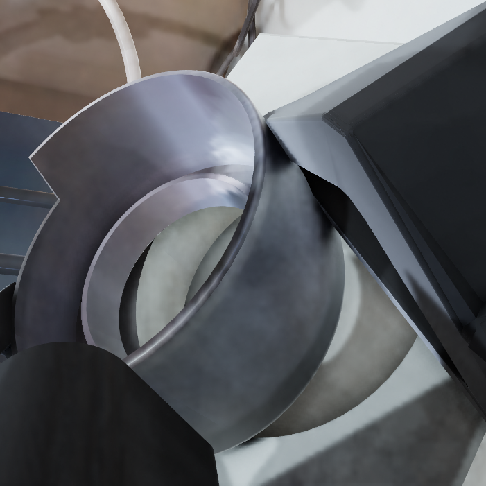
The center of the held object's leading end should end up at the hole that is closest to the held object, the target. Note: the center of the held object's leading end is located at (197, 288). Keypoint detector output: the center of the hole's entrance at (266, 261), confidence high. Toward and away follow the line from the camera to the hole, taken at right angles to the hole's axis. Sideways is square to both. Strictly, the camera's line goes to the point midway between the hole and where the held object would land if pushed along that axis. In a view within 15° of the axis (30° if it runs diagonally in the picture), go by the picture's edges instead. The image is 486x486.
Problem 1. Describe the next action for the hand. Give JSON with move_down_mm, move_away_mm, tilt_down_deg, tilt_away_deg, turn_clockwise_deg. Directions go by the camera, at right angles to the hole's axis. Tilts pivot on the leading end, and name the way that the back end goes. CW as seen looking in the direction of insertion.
{"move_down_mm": -15.5, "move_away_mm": -6.2, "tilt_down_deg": 0, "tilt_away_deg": -1, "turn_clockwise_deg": 0}
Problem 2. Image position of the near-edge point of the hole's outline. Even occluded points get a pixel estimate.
(394, 371)
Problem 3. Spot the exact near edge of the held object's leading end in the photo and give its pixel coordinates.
(299, 399)
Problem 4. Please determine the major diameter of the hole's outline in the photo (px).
325
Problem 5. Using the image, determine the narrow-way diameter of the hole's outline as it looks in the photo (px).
272
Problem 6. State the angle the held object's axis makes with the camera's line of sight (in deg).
41
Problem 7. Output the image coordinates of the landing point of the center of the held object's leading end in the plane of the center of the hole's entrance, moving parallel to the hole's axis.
(206, 296)
